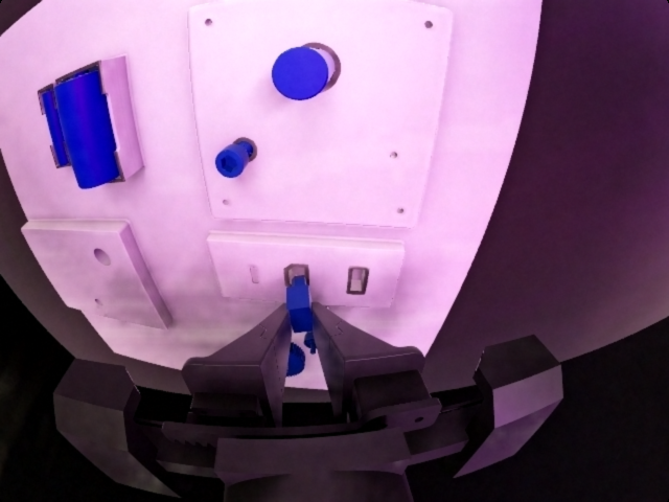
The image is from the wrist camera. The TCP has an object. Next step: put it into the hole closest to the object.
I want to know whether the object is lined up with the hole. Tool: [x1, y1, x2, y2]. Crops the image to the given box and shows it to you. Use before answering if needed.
[230, 240, 340, 350]
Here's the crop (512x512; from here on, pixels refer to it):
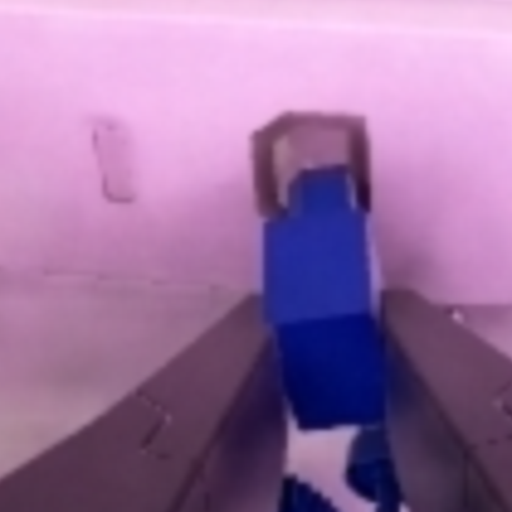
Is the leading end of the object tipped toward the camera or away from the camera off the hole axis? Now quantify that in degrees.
away, 2°
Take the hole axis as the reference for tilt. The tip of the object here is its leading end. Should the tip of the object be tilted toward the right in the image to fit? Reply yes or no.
yes
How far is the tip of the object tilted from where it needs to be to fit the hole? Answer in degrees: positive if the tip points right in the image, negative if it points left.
-8°
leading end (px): [327, 213]
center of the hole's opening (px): [311, 178]
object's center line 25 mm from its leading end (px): [334, 366]
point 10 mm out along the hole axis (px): [301, 233]
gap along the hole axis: 6.4 mm
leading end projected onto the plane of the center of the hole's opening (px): [333, 178]
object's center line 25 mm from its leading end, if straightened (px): [302, 367]
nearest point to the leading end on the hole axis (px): [305, 213]
